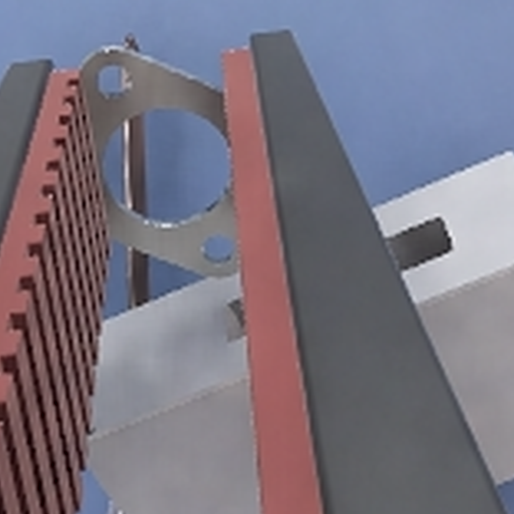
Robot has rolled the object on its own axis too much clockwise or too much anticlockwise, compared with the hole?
anticlockwise
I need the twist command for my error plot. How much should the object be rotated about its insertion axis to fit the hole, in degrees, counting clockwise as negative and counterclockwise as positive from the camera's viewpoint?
-2°
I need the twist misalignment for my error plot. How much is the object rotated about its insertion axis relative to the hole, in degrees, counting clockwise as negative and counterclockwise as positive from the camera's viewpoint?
2°
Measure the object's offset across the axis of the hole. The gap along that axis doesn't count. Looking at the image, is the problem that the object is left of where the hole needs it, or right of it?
It's left of it.
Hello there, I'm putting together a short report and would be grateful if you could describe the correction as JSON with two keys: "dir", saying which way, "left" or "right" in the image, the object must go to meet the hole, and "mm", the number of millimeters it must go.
{"dir": "right", "mm": 9.1}
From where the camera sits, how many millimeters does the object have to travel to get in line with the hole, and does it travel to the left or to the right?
9.1 mm, to the right
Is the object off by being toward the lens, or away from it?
Away from the lens, 6.3 mm.
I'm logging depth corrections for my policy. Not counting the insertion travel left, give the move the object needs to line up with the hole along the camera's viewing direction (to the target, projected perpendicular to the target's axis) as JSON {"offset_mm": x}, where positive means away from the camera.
{"offset_mm": -6.3}
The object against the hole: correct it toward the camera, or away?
toward the camera
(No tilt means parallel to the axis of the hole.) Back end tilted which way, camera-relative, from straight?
Away from the camera.
